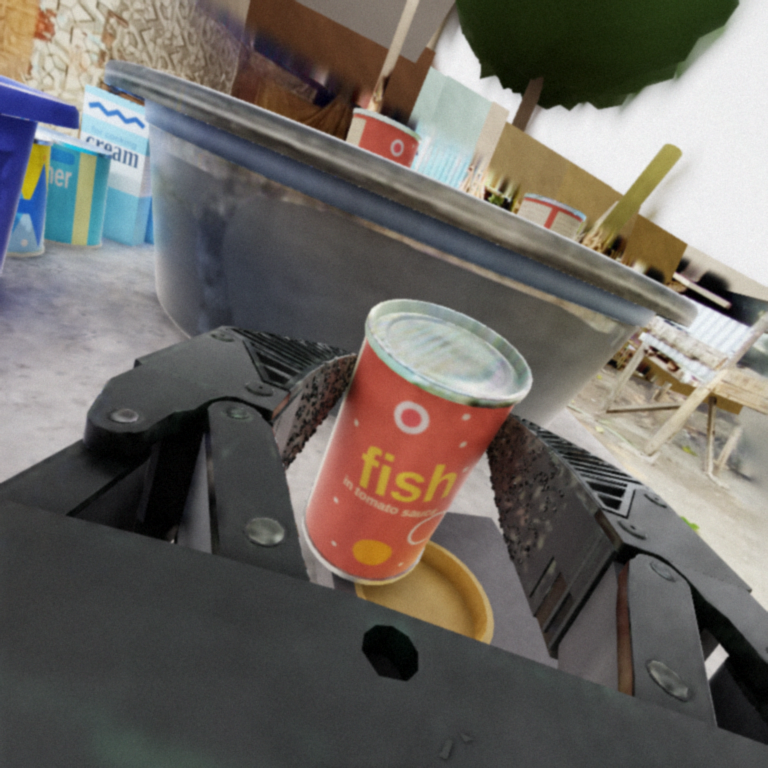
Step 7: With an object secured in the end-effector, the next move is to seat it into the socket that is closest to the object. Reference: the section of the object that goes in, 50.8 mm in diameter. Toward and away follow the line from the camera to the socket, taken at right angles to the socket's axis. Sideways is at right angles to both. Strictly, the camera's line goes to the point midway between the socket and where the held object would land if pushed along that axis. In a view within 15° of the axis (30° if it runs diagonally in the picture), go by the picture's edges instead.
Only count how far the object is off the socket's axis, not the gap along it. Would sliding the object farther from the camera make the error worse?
Yes
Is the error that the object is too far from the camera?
Yes
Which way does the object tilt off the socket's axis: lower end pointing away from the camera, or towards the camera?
Away
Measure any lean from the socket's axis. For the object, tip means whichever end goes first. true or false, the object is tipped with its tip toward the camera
false
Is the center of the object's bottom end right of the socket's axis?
No
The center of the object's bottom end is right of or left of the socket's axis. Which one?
Left
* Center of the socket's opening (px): (424, 589)
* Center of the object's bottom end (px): (364, 524)
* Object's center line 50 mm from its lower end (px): (406, 435)
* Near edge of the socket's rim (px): (404, 643)
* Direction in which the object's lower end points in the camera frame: [-0.31, 0.78, 0.54]
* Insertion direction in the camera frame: [-0.36, 0.86, 0.36]
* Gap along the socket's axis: 6.8 mm
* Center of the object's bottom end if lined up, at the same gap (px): (431, 577)
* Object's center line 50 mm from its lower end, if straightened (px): (411, 421)
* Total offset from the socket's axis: 32.5 mm
